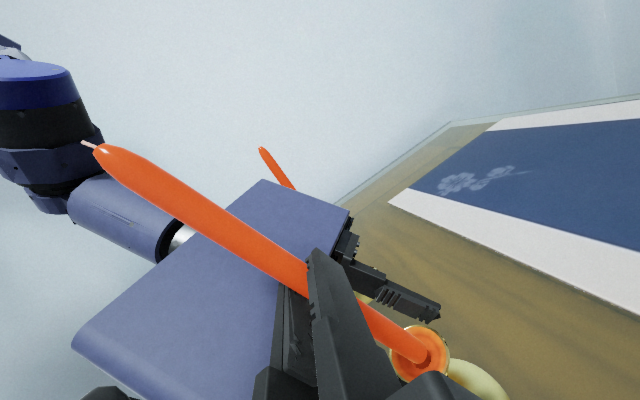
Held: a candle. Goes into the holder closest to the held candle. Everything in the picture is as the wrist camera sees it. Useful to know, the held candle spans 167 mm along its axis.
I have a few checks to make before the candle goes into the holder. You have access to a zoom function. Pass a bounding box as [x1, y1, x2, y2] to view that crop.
[350, 260, 490, 400]
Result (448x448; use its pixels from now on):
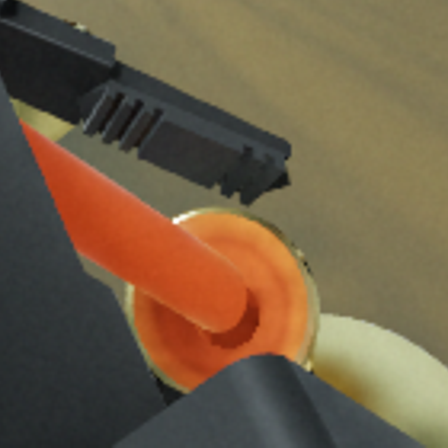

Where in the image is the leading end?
(217, 294)

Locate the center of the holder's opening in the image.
(214, 295)

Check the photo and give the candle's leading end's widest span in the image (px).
79 px

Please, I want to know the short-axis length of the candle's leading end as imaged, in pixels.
63 px

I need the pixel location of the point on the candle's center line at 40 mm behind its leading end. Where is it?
(69, 200)

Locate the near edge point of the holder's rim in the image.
(270, 376)

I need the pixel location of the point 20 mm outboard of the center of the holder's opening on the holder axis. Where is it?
(167, 228)

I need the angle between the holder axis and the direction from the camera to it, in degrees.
34.1°

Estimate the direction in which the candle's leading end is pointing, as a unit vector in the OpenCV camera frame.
[0.71, 0.60, 0.36]

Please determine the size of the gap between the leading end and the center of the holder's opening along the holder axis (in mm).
10.6 mm

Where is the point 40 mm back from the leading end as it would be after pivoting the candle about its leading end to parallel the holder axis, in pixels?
(111, 141)

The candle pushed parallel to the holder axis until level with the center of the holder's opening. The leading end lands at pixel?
(242, 329)

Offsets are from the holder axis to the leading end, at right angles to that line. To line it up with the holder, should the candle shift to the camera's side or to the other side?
the other side

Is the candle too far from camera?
No

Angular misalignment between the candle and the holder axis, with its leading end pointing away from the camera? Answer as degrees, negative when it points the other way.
+4.3

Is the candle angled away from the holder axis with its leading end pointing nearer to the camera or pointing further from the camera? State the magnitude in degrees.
Further, 4.3°

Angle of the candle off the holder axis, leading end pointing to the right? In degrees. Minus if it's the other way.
+14.7

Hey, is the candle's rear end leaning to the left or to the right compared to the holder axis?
Left
